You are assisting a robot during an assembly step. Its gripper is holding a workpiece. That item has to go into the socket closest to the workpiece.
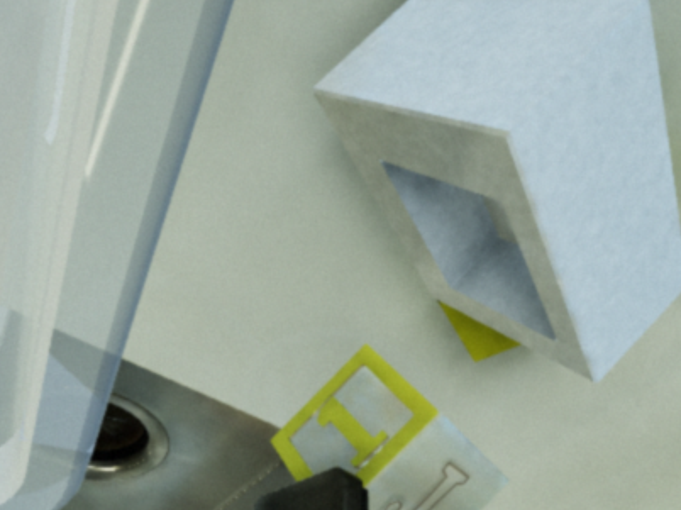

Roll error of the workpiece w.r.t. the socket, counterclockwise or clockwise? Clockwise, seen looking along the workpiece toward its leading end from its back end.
counterclockwise

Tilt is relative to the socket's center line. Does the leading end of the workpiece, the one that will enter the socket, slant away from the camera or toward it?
toward

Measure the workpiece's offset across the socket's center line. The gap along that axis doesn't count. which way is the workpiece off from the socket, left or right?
right

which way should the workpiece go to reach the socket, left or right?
left

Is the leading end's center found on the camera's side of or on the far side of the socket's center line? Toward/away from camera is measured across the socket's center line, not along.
far side

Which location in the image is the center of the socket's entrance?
(470, 252)

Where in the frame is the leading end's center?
(438, 412)

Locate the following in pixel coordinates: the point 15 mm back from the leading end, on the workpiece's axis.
(389, 464)

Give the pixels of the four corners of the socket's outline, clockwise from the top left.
(379, 159), (500, 199), (558, 342), (450, 288)

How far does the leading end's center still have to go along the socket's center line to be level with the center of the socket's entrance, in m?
0.0255 m

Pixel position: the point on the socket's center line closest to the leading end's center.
(380, 343)

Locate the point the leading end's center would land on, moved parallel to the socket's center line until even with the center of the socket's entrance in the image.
(519, 328)

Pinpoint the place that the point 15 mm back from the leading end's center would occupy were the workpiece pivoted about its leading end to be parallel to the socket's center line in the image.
(389, 464)
